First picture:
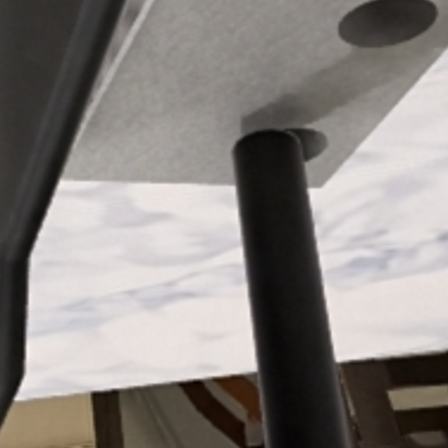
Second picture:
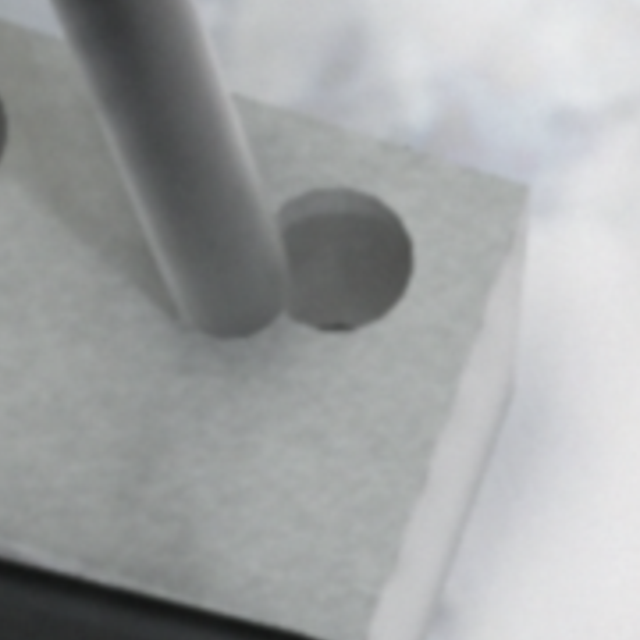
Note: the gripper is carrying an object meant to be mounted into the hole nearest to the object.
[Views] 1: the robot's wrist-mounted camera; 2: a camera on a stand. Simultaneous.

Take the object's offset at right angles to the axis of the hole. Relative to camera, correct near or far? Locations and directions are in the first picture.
Far

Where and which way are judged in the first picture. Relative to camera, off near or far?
Near

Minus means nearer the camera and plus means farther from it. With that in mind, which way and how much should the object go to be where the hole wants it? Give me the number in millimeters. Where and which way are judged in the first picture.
+10.7 mm

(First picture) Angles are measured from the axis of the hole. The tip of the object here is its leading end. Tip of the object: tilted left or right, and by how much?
Right by 2°

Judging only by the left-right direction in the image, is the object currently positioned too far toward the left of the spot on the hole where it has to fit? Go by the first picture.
Yes

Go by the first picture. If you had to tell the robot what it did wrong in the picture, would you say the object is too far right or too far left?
I'd say it's too far left.

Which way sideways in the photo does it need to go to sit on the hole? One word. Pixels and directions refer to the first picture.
right

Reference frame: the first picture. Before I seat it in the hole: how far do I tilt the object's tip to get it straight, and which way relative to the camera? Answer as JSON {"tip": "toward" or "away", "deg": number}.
{"tip": "toward", "deg": 7}
